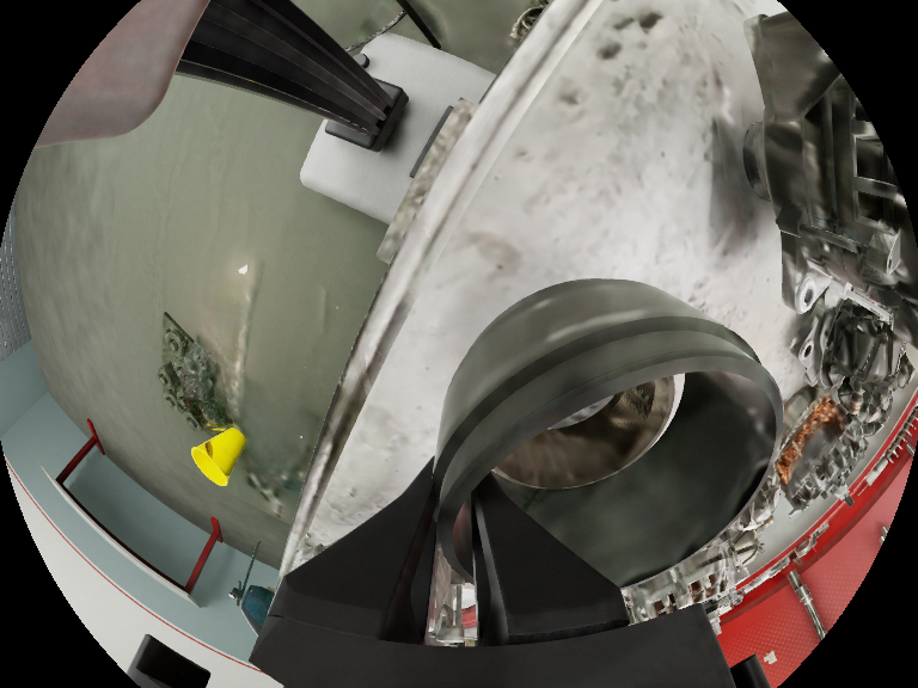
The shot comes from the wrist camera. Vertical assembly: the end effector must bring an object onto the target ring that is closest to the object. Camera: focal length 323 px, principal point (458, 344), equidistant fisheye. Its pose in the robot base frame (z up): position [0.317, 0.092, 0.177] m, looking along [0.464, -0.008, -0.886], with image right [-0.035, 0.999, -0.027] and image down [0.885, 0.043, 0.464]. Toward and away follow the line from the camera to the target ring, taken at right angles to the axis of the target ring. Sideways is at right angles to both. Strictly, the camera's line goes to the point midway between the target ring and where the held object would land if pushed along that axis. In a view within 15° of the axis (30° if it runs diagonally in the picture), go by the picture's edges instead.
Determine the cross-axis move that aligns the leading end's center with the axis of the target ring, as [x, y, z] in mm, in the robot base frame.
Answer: [24.2, 10.9, 0.0]
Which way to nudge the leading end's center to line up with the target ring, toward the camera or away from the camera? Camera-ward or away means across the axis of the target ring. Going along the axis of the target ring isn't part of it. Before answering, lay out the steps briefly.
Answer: Leading end at (582, 408), target ring at (582, 427)
Gap along the axis ≈ 14.1 mm
Pushed straight on, it lands at (574, 390)
Its miss has a component of 37.5 px toward the camera
Scale that way ≈ 1.42 px/mm
Offset = 37.5 / 1.42 = 26.4 mm
=> away
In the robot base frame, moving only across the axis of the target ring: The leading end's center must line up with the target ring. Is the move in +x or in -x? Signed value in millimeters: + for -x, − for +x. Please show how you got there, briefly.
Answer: Move right ≈ -3.4 mm, along [-0.52, 0.85, 0.00]
Move away from the camera ≈ 26.4 mm, along [0.85, 0.52, 0.00]
x: -3.4 × -0.52 + 26.4 × 0.85 = 24.2 mm
=> -24.2
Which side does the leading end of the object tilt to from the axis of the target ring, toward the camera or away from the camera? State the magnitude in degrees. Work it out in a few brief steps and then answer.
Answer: If it were straight, the object would be seen about 44° from end-on
It's seen about 40° from end-on
Its back end leans 44 - 40 = 4° toward the camera, so its leading end points away from the camera
=> 4° away
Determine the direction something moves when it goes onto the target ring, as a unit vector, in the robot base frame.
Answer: [0.00, 0.00, -1.00]
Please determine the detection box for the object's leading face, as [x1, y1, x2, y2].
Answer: [451, 278, 692, 493]
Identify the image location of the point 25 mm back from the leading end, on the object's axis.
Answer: (599, 446)
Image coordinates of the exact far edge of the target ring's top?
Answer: (604, 481)
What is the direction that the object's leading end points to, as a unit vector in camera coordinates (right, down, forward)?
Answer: [0.04, -0.40, 0.91]
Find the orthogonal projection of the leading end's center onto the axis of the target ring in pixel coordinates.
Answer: (590, 446)
